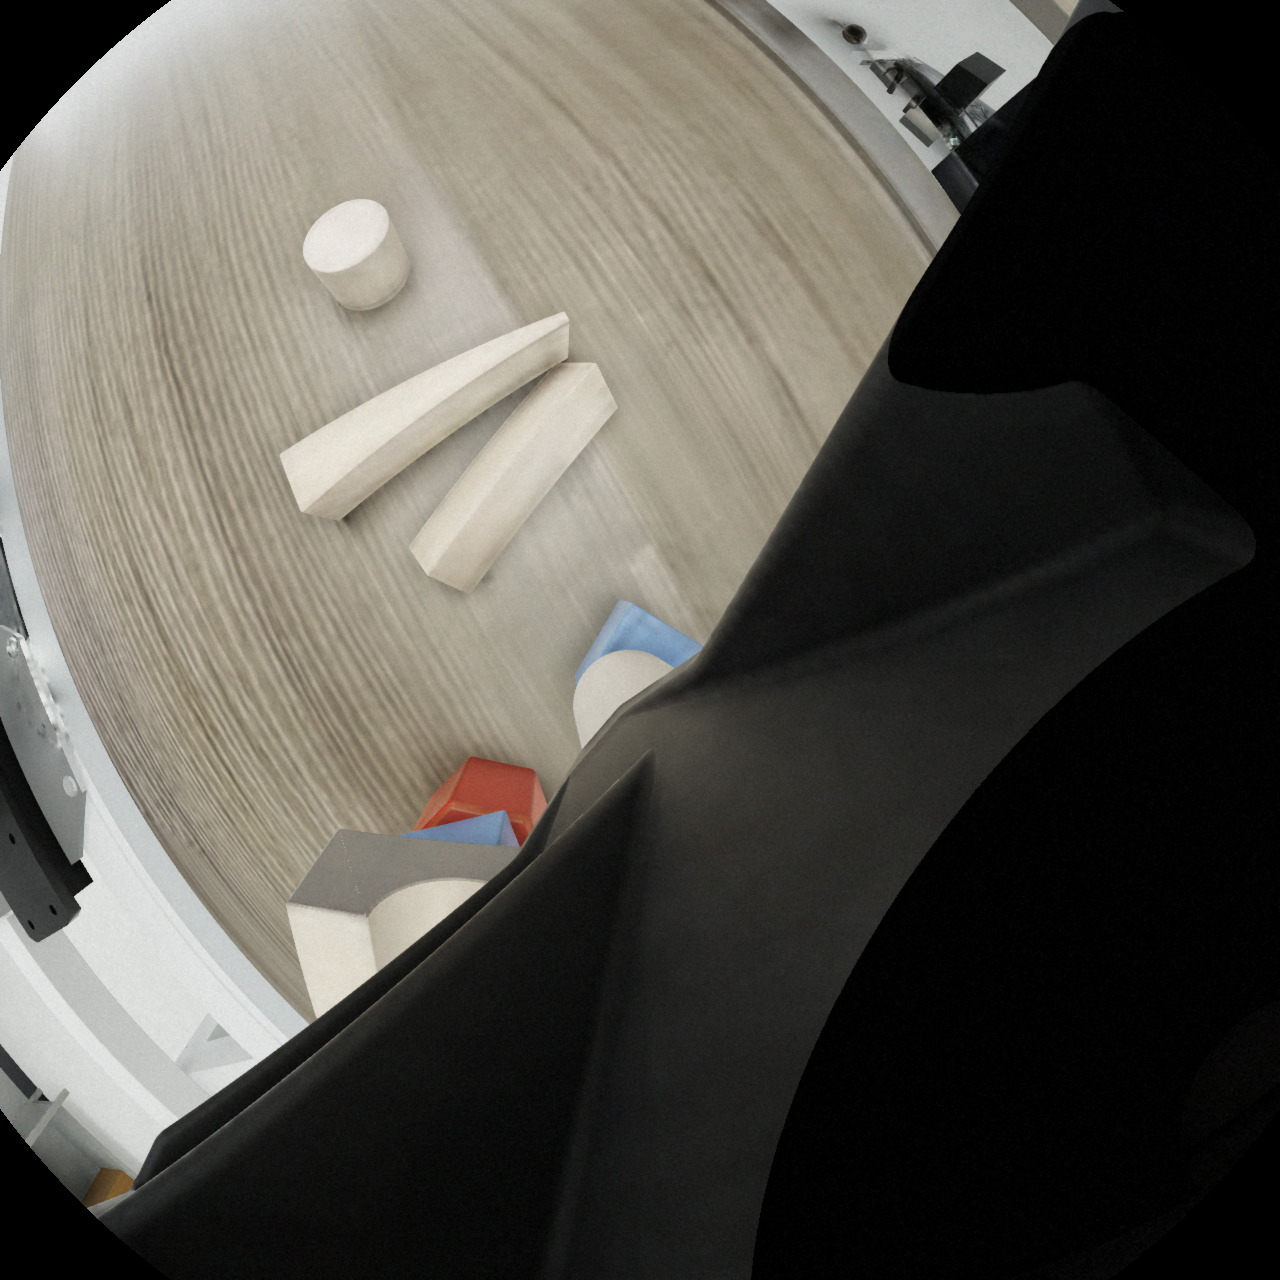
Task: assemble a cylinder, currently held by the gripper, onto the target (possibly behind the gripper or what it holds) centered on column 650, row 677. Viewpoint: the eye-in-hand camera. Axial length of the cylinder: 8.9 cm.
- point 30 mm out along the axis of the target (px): (674, 702)
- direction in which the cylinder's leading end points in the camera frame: [-0.17, -0.10, 0.98]
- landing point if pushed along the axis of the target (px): (627, 702)
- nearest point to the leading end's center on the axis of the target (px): (652, 678)
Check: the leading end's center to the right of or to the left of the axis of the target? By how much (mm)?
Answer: 6.3 mm left
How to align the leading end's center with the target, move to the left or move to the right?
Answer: right
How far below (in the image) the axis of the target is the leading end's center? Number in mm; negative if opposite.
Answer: 6.8
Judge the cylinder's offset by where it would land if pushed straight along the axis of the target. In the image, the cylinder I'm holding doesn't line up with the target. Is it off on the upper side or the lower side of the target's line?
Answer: lower
